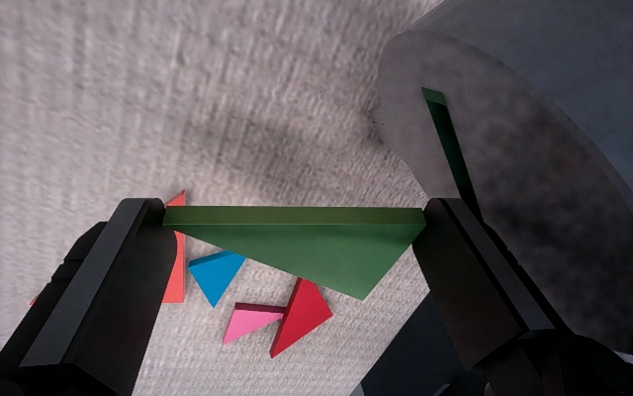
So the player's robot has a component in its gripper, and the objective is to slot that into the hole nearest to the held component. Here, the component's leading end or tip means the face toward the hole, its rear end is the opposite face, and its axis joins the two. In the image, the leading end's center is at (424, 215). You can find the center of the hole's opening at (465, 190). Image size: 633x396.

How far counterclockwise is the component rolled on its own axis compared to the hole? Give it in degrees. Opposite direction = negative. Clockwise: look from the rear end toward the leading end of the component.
-15.2
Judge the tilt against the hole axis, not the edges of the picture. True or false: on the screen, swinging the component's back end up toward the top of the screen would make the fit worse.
True
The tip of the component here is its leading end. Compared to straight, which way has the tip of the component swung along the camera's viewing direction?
Toward the camera
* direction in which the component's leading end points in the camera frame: [0.79, -0.42, -0.45]
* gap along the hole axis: 13.4 mm
